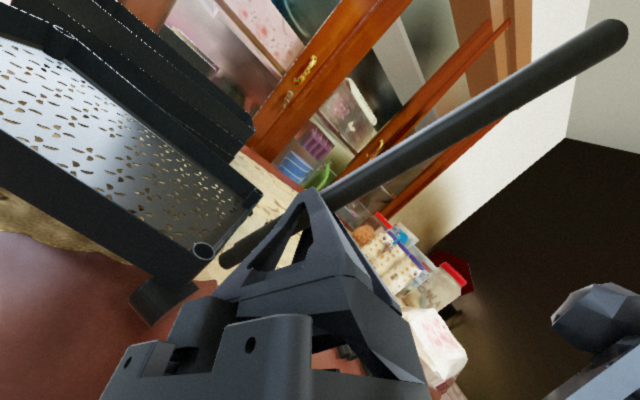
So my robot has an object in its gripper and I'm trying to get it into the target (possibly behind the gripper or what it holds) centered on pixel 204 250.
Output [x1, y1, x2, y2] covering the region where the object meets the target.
[170, 210, 270, 310]
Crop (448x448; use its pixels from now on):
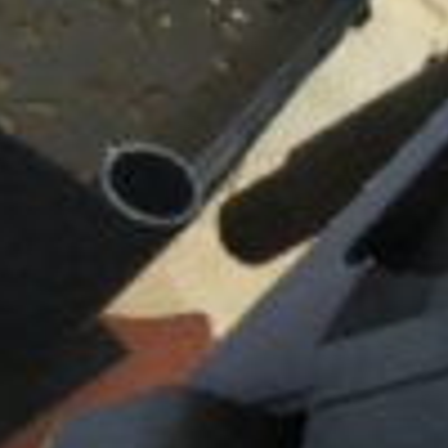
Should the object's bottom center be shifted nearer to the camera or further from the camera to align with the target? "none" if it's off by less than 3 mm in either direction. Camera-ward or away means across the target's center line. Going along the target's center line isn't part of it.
none
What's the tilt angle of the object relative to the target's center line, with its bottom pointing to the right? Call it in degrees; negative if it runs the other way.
-13
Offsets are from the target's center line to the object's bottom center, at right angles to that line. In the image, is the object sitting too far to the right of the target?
Yes
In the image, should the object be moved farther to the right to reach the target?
No
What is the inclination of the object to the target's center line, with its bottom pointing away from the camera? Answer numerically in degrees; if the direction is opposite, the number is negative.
7
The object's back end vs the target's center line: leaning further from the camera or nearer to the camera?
Nearer
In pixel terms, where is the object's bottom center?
(248, 230)
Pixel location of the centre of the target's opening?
(153, 183)
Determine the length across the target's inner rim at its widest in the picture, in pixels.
87
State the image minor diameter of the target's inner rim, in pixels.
60
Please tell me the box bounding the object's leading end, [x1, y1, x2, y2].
[214, 193, 280, 268]
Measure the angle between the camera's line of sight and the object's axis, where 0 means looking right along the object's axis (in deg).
46
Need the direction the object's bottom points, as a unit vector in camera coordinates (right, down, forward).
[-0.83, 0.50, 0.25]
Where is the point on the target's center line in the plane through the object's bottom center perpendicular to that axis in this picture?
(164, 171)
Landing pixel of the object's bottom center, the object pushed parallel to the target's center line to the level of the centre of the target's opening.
(237, 242)
